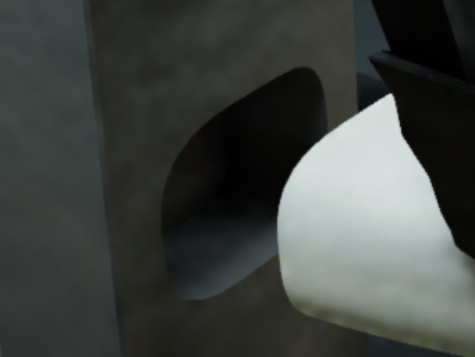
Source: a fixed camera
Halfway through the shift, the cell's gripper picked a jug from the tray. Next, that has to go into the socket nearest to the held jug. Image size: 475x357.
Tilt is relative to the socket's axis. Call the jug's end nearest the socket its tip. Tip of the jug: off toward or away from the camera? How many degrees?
Away, 2°

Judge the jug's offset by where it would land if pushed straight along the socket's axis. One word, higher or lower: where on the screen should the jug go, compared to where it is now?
lower

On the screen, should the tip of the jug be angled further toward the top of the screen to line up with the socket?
Yes

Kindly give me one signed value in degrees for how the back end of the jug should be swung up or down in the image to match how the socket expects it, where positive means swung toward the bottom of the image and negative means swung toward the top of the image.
+2°

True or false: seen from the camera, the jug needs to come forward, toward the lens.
False

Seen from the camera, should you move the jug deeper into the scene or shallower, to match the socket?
Deeper

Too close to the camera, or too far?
Too close.
